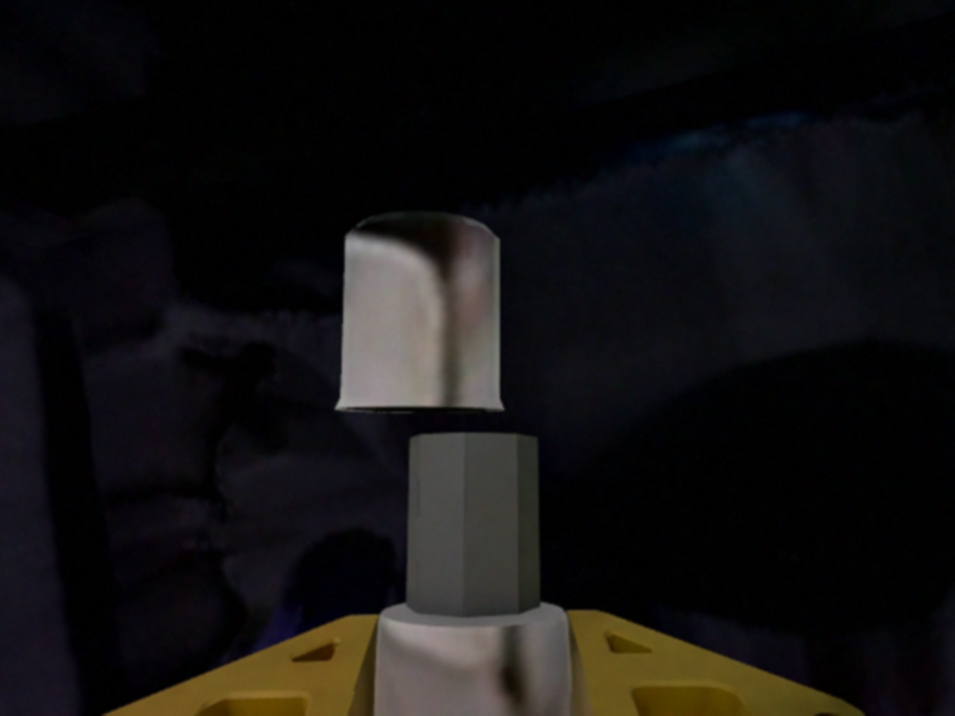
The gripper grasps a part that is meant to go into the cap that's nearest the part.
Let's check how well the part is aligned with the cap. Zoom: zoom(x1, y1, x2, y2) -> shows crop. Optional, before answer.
zoom(240, 256, 700, 716)
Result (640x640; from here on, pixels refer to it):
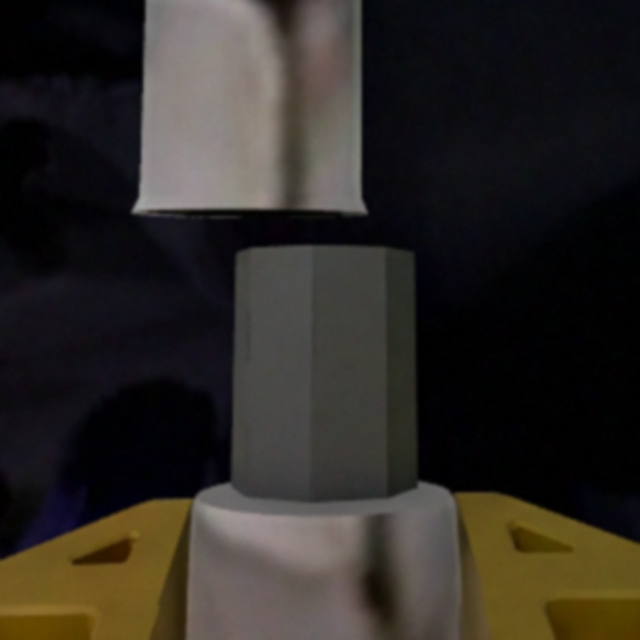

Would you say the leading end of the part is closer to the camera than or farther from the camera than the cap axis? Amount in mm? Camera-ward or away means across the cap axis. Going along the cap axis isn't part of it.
Can't tell exactly from this view: somewhere between 9 mm closer and 7 mm farther. A closer look or another angle would help.

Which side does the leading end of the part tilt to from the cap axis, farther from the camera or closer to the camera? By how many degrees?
Farther, 5.0°

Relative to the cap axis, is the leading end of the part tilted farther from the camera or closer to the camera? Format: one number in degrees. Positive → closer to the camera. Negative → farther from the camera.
-5.0

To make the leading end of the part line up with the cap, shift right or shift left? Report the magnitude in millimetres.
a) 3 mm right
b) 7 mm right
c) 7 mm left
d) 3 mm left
c

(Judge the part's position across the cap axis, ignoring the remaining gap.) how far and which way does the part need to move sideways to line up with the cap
7 mm left
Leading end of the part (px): [324, 251]
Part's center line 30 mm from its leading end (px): [326, 581]
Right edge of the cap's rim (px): [346, 214]
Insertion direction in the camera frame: [0.00, -0.99, 0.12]
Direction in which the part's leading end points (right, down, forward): [-0.01, -0.98, 0.20]
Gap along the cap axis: 4 mm
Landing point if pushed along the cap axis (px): [324, 213]
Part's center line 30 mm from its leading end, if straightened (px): [322, 573]
